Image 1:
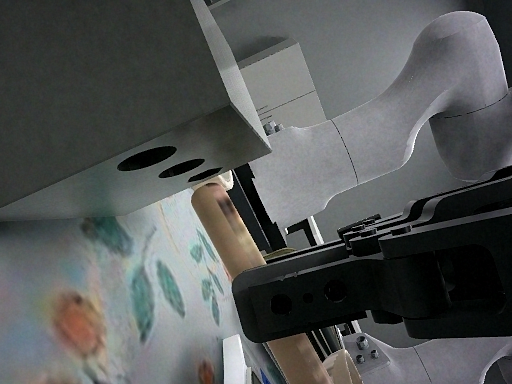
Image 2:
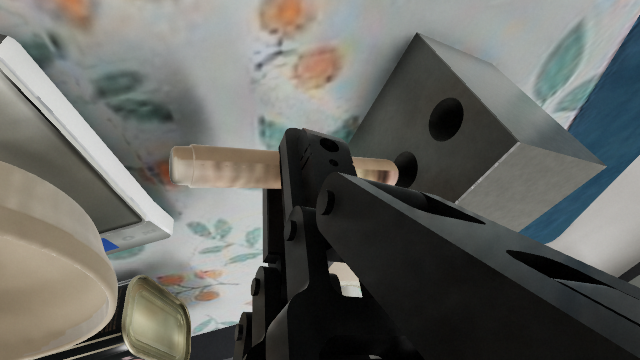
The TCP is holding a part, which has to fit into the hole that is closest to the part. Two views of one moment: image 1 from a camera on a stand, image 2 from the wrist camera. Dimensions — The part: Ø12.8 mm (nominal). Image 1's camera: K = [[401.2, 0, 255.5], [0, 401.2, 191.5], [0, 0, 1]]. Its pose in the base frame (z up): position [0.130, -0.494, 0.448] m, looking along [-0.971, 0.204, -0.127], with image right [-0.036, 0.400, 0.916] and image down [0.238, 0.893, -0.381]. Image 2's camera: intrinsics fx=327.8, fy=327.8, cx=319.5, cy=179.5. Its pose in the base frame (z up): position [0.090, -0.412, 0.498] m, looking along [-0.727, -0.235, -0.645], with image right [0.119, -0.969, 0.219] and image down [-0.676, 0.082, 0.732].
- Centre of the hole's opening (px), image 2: [403, 170]
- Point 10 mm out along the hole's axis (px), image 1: [191, 194]
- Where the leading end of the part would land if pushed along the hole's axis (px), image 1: [193, 163]
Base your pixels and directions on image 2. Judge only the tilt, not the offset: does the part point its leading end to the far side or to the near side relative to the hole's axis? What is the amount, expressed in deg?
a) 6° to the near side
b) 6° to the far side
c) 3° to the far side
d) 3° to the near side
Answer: b
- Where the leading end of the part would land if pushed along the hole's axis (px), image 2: [408, 177]
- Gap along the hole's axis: 9.0 mm
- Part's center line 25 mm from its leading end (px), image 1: [237, 249]
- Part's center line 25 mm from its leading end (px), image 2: [344, 172]
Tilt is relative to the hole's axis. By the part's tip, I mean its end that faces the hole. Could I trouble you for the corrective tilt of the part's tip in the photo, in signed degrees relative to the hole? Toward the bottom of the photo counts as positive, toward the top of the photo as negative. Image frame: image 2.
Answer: +5°
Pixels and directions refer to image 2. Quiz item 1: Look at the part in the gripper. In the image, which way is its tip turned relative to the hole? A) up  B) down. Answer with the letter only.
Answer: A
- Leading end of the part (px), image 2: [392, 175]
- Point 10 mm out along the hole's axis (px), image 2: [385, 167]
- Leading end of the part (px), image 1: [202, 186]
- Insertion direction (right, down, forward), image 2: [0.89, 0.12, 0.44]
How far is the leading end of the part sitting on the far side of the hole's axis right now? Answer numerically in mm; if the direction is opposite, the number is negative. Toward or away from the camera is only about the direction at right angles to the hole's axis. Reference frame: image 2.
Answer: -3.8
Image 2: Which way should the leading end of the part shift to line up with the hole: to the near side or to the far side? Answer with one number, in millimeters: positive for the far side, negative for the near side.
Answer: 3.8
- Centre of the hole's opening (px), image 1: [181, 168]
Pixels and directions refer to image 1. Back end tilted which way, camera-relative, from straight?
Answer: Toward the camera.
